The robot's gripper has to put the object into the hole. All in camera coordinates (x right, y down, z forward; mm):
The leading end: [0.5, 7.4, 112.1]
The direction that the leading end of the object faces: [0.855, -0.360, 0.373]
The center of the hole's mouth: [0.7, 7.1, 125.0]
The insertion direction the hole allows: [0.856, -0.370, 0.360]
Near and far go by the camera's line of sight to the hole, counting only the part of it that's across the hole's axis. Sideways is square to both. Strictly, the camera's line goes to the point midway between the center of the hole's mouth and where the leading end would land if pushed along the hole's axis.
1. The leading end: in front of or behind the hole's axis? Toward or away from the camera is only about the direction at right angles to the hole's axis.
in front
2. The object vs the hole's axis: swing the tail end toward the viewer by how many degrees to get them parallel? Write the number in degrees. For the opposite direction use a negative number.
-0.8
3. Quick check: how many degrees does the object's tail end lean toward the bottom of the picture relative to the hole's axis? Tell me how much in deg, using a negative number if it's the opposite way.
-0.5
